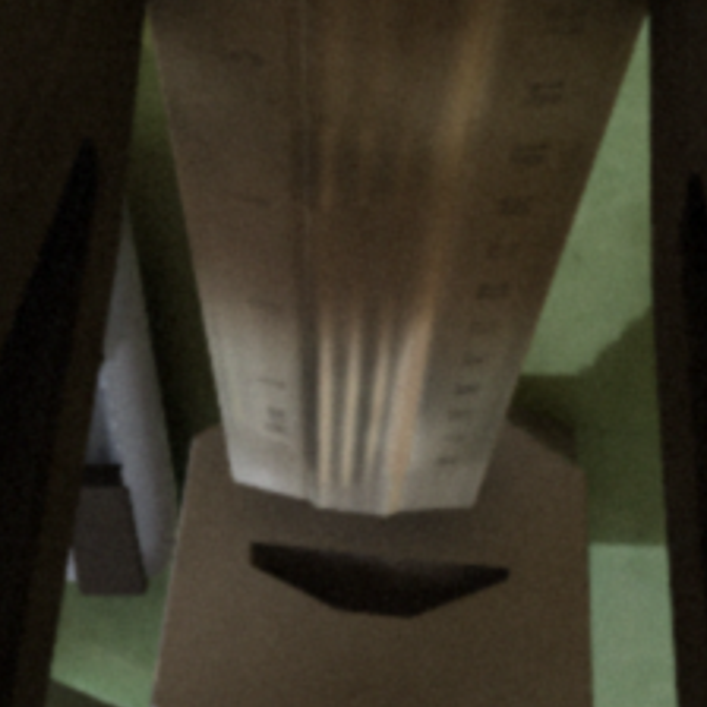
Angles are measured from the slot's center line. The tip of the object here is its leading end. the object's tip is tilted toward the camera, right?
no
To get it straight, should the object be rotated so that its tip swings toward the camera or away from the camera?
Toward the camera
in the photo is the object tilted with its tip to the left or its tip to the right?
left
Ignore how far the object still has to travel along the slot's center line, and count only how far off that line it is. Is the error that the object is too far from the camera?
Yes
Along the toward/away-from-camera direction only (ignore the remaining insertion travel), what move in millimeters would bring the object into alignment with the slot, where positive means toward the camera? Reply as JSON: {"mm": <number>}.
{"mm": 6}
